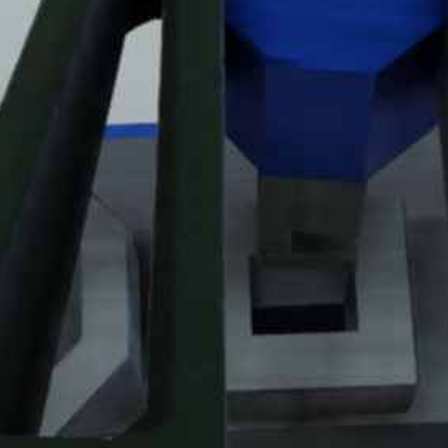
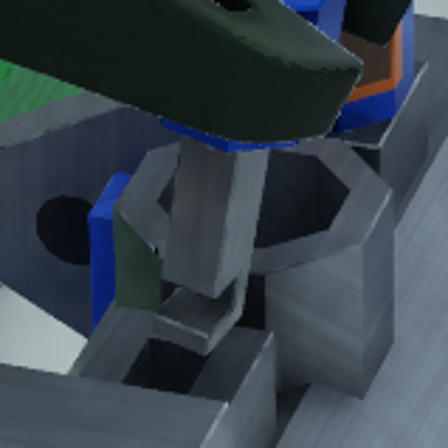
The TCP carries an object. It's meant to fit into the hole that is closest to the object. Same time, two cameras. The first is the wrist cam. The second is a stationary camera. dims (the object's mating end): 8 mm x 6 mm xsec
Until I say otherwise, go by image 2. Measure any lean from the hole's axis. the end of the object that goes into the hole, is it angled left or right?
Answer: left
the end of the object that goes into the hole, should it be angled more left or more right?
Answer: right
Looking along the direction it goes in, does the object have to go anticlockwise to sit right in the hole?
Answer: Yes
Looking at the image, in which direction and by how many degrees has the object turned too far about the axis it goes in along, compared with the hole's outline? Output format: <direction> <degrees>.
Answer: clockwise 7.7
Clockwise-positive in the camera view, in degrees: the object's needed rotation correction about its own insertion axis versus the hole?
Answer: -7.7°
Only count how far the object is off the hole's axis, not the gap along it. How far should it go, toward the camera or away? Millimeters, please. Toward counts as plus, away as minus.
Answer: -1.5 mm
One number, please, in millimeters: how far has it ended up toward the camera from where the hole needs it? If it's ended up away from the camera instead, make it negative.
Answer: +1.5 mm
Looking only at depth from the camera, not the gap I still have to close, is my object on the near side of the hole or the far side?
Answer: It's on the near side.
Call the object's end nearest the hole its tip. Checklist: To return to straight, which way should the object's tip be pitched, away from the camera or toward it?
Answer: The tip should be pitched 4.0° toward the camera.
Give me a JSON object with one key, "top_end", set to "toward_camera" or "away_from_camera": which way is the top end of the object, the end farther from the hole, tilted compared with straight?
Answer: {"top_end": "toward_camera"}
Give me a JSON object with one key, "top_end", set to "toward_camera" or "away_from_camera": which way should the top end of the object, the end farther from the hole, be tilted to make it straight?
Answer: {"top_end": "away_from_camera"}
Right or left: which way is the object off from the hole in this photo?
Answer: It's off to the right.
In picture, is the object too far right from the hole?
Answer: Yes
